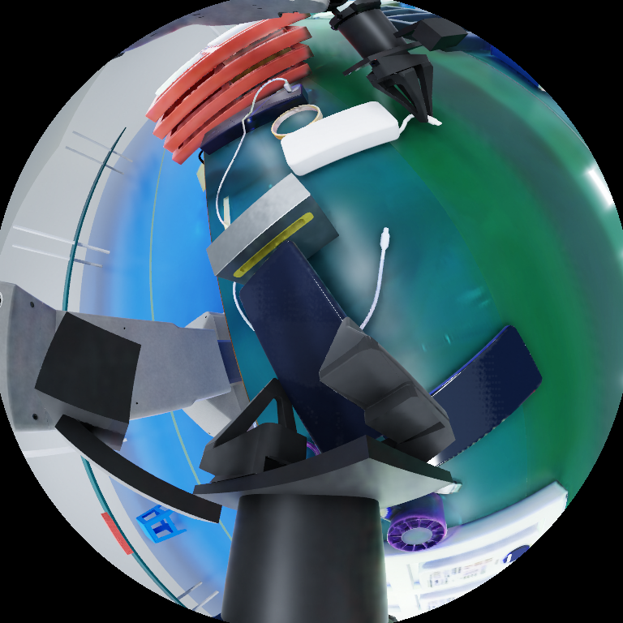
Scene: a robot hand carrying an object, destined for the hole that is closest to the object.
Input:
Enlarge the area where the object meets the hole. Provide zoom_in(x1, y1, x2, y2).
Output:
zoom_in(110, 110, 450, 450)
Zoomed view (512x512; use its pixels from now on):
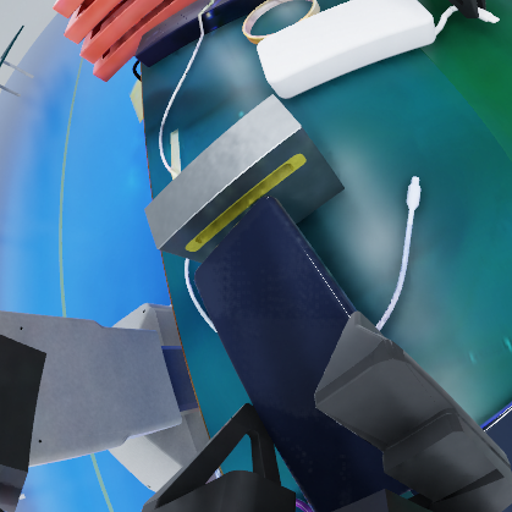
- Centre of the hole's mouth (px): (242, 204)
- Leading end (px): (229, 236)
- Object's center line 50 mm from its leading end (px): (266, 302)
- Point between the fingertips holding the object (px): (304, 371)
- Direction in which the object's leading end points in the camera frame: [-0.49, -0.78, 0.39]
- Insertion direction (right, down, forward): [-0.47, -0.83, 0.29]

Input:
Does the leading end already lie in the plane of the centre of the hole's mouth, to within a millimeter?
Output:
No
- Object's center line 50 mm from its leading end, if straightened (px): (265, 307)
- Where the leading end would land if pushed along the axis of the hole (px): (223, 224)

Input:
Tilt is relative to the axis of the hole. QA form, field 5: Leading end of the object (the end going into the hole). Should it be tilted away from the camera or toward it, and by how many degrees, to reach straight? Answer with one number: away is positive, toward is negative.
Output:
-6°

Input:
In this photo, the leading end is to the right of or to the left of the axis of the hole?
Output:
Left

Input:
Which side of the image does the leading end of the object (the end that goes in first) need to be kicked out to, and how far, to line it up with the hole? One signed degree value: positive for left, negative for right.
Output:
-2°

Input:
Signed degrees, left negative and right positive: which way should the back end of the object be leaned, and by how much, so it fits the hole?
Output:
-2°

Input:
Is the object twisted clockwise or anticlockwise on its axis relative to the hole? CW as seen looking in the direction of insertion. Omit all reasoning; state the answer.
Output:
Anticlockwise

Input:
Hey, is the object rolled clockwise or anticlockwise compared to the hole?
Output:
Anticlockwise

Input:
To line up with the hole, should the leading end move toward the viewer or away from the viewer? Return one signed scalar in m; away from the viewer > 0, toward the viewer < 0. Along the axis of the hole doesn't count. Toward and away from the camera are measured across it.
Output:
-0.009
